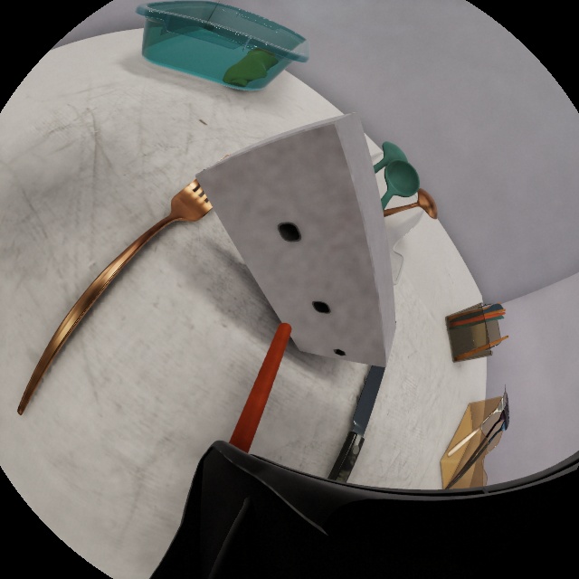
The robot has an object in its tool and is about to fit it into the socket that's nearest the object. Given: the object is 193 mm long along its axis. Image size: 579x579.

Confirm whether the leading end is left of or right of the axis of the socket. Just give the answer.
Left

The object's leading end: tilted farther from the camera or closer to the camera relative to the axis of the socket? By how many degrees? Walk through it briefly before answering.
If it were straight, the object would be seen about 64° from end-on
It's seen about 60° from end-on
Its tail end leans 64 - 60 = 4° closer to the camera, so its leading end points farther from the camera
So: Farther, 4°

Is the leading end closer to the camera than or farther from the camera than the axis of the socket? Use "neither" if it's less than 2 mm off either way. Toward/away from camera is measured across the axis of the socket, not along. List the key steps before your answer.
Leading end at x=286, y=325, socket at x=321, y=307
Gap along the axis ≈ 20.7 mm
Pushed straight in, it lands at x=307, y=287
Its miss has a component of 11.3 px closer to the camera
Scale that way ≈ 1.29 px/mm
Offset = 11.3 / 1.29 = 8.8 mm
So: Closer

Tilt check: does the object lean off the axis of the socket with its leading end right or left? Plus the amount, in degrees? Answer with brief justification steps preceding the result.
Leading end at x=286, y=325
30 mm back along its center line: x=258, y=397
If it were straight, that would be at x=247, y=393
The difference has a component of 11.6 px right
At about 2.99 px/mm, that's 11.6 / 2.99 = 3.9 mm
Its tail end leans asin(3.9 / 30) = 7° that way, so its leading end points left
So: Left, 7°

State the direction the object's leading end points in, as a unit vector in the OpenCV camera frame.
[0.30, -0.73, 0.62]

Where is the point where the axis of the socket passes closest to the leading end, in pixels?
x=303, y=344
